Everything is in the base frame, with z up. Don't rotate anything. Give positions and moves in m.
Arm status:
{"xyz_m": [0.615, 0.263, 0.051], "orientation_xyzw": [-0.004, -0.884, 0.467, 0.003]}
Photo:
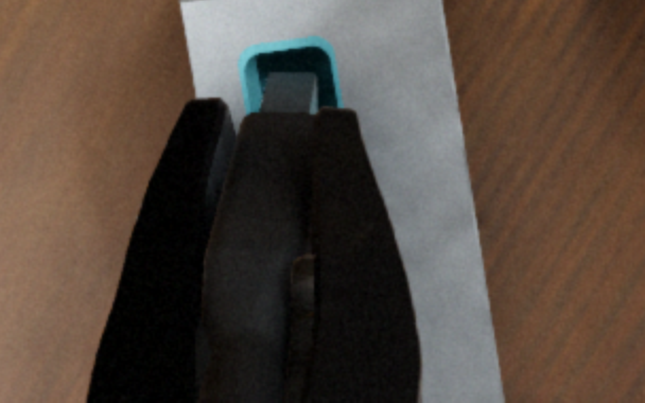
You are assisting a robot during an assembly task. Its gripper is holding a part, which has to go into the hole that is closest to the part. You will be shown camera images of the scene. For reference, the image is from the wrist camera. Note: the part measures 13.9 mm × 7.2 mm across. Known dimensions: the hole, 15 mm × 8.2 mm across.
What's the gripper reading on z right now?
0.051
